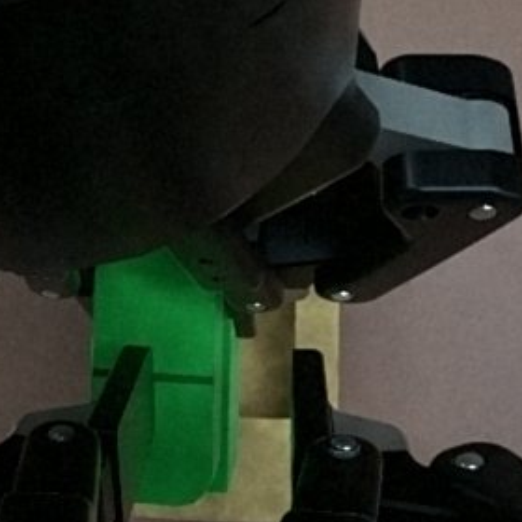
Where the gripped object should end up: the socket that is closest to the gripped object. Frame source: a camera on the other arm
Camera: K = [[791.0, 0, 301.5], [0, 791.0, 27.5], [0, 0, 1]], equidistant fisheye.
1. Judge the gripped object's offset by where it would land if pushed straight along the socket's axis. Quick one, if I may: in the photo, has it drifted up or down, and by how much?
Down, 10.7 mm
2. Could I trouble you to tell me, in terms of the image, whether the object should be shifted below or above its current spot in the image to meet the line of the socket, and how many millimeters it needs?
Above, 10.7 mm
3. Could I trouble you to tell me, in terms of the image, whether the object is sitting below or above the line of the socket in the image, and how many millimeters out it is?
Below, 10.7 mm
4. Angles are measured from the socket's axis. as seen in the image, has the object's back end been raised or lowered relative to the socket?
it's been lowered.
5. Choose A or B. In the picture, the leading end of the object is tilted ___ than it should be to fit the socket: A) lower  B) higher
B
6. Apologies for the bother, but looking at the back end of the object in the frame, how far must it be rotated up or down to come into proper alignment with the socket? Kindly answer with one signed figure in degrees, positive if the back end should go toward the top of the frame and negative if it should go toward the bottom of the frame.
+5°
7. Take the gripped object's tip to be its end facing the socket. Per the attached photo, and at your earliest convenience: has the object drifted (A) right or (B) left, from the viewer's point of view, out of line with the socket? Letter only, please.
B
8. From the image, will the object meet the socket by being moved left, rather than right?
No
